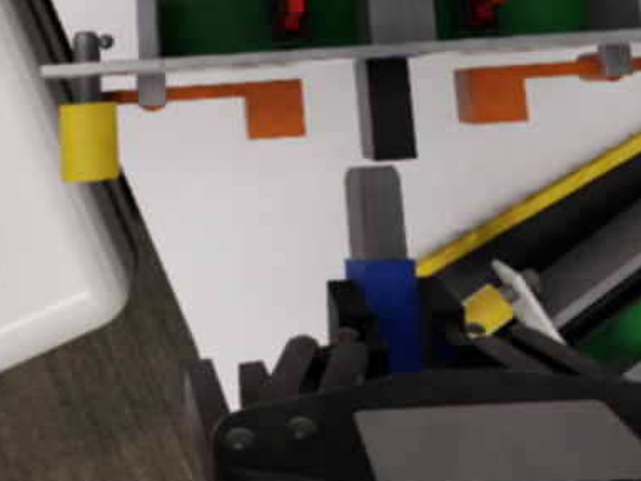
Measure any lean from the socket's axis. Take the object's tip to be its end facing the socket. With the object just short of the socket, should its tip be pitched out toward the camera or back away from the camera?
Out toward the camera
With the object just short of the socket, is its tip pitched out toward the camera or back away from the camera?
Back away from the camera
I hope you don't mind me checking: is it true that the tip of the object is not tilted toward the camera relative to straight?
Yes
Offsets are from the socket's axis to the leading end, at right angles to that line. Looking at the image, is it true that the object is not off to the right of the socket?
Yes
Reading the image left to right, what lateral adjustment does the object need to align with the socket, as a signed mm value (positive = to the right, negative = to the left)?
+9.6 mm
